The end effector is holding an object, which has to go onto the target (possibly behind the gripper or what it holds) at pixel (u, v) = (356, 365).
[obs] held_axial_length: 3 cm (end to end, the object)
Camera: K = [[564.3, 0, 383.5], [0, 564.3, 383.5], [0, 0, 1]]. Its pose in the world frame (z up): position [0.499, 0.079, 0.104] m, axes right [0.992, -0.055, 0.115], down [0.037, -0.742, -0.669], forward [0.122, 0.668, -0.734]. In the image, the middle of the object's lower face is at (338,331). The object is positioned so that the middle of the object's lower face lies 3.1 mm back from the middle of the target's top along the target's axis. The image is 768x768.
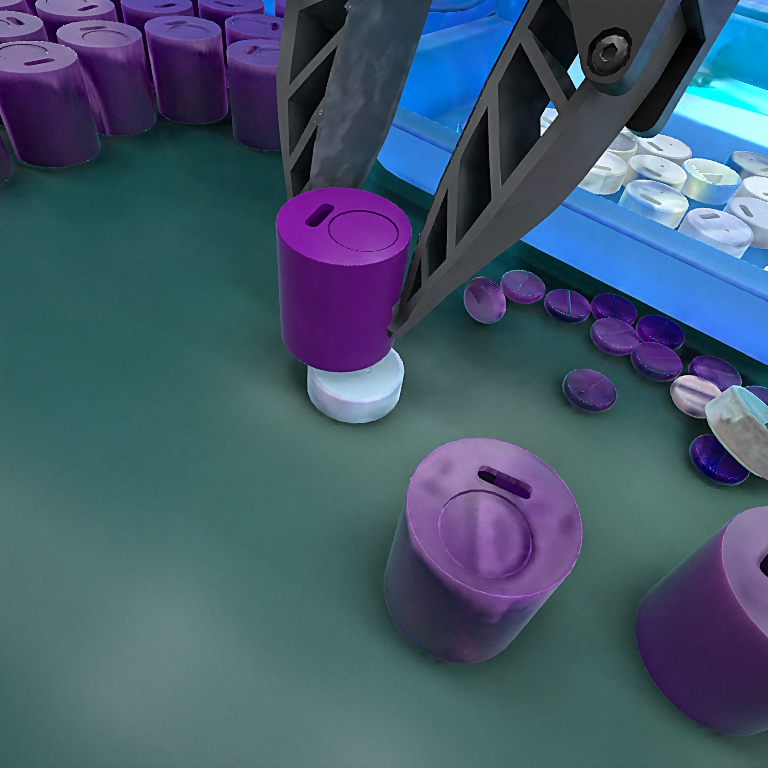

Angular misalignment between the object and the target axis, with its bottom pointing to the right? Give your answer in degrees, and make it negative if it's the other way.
1

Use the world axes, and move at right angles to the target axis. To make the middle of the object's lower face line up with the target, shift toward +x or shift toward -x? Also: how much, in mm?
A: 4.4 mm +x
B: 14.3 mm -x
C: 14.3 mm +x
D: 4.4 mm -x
A

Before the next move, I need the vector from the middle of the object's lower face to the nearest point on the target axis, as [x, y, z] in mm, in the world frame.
[4.4, -8.2, 0.0]

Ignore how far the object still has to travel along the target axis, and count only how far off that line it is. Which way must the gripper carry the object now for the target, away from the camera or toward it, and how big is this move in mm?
Toward the camera, 7.8 mm.

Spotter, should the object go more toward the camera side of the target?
Yes

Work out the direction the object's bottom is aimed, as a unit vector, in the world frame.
[0.02, 0.02, -1.00]

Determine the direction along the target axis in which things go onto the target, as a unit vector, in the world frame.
[0.00, 0.00, -1.00]
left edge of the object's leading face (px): (281,325)
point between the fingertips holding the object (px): (326,313)
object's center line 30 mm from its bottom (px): (344,223)
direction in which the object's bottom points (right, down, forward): [-0.10, 0.65, 0.75]
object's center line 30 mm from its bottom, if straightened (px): (346,221)
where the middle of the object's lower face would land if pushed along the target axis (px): (337,340)
